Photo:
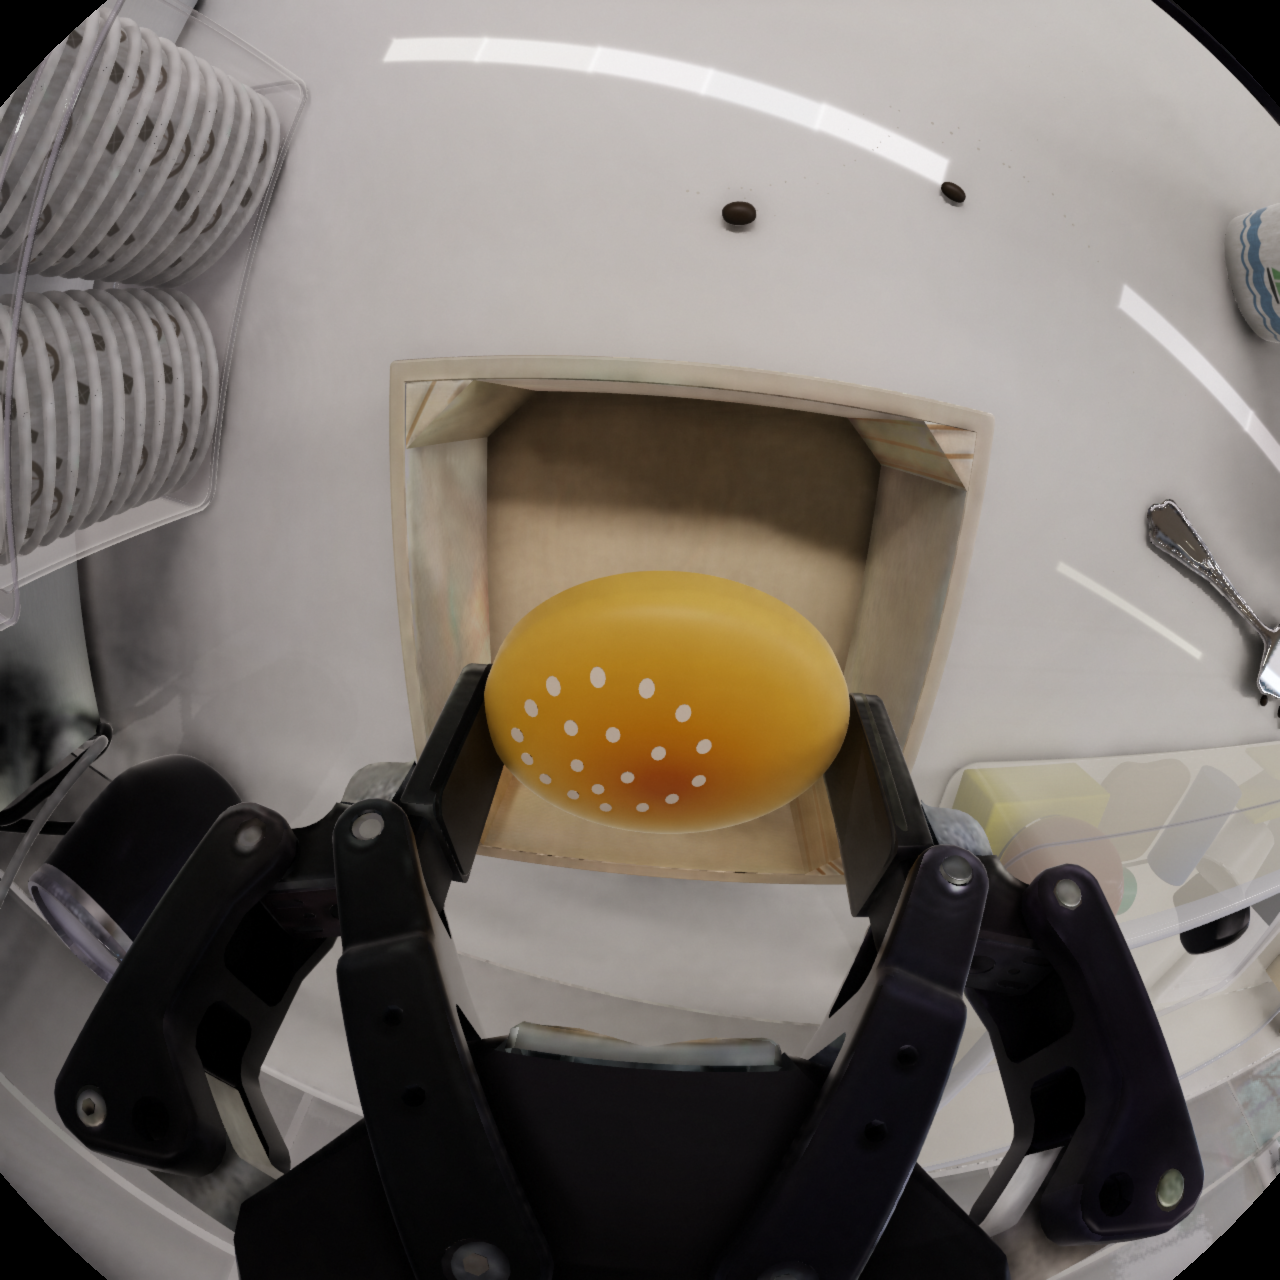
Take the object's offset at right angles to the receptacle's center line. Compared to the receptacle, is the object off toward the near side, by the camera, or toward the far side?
Toward the near side, 2 mm.
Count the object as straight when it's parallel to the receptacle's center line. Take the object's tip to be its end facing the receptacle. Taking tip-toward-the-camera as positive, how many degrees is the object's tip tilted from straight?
21 degrees
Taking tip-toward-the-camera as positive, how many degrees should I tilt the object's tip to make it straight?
-21 degrees
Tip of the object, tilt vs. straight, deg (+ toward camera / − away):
21°
